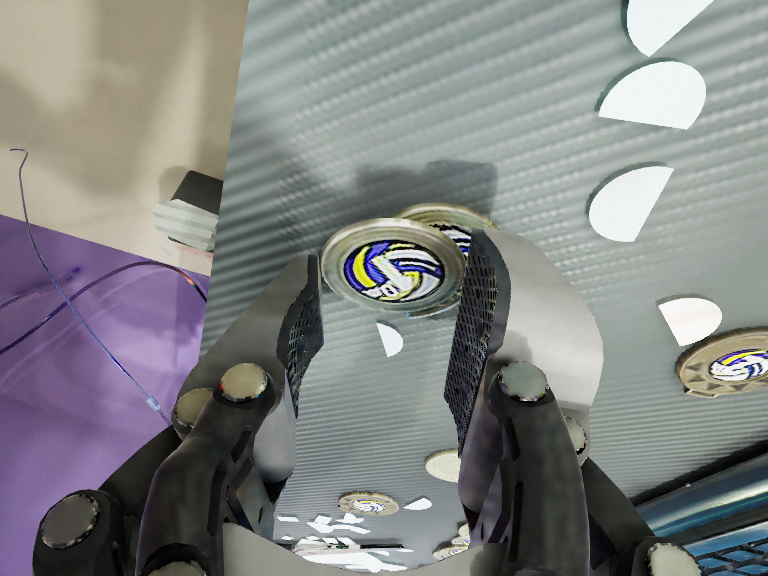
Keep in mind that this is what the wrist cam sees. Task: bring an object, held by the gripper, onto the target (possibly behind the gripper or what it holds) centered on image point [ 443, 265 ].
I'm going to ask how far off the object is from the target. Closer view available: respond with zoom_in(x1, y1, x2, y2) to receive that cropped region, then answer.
zoom_in(190, 80, 590, 480)
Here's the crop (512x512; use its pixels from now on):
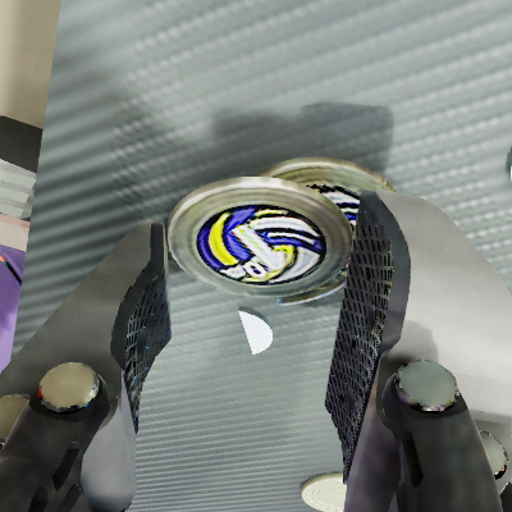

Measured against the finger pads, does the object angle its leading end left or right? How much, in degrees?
Unclear from this view: probably between 7° left and 24° right. I'd look again from closer, or from another side.

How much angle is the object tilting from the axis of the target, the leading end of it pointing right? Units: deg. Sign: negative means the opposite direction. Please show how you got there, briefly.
Leading end at [265, 245]
10 mm back along its center line: [262, 283]
If it were straight, that would be at [261, 280]
The difference has a component of 1.0 px right
At about 4.87 px/mm, that's 1.0 / 4.87 = 0.2 mm
Its rear end leans asin(0.2 / 10) = 1° that way, so its leading end points left
Answer: -1

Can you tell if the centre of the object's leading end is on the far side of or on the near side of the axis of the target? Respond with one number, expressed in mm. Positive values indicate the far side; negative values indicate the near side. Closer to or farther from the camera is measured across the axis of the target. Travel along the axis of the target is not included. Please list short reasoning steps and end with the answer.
Leading end at [265, 245], target at [323, 236]
Gap along the axis ≈ 5.4 mm
Pushed straight on, it lands at [266, 228]
Its miss has a component of 6.2 px to the near side
Scale that way ≈ 3.21 px/mm
Offset = 6.2 / 3.21 = 1.9 mm
Answer: -1.9

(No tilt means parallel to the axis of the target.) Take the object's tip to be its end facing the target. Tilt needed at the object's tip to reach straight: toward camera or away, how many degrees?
Away, 6°

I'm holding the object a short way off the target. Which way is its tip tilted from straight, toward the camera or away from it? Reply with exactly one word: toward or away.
toward
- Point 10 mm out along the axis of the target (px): [323, 270]
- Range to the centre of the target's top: 13.9 cm
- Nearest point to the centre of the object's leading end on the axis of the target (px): [323, 254]
